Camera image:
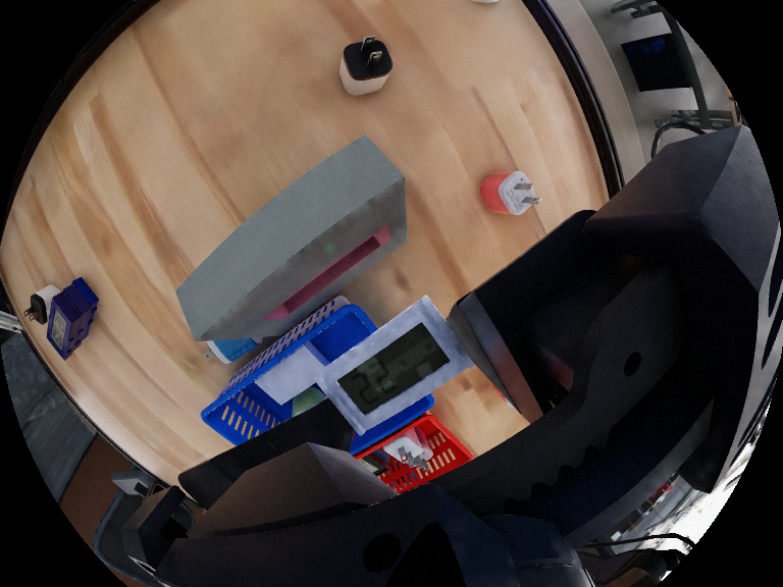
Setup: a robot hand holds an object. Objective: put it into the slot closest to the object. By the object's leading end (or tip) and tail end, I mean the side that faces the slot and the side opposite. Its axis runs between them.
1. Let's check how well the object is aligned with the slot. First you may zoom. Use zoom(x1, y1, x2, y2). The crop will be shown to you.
zoom(130, 120, 490, 480)
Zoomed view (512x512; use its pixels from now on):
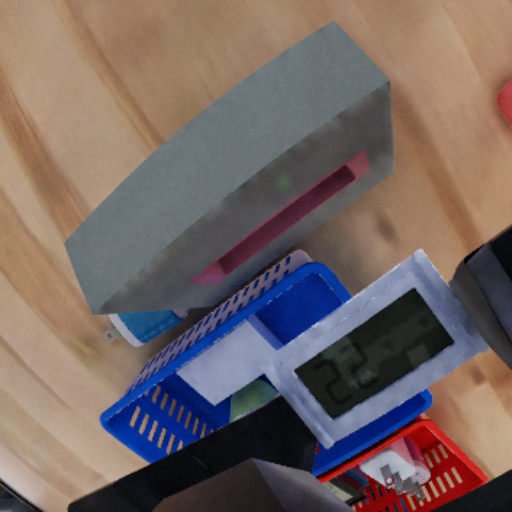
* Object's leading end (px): (339, 308)
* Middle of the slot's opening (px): (281, 223)
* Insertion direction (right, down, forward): [-0.58, -0.80, 0.13]
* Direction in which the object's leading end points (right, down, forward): [-0.59, -0.81, 0.03]
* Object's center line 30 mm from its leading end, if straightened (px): (399, 390)
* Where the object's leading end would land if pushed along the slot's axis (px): (270, 207)

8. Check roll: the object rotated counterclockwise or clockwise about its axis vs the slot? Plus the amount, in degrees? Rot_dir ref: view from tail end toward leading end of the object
Counterclockwise, 7°

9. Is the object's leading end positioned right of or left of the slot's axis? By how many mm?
0.0 mm

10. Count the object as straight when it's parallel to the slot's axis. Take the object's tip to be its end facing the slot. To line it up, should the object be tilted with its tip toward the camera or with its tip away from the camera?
Tilt it 5° with its tip away from the camera.

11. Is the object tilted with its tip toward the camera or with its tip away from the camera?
It's tilted 5° with its tip toward the camera.

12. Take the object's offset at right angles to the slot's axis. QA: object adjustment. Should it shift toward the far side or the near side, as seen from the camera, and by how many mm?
Far side, 19.2 mm
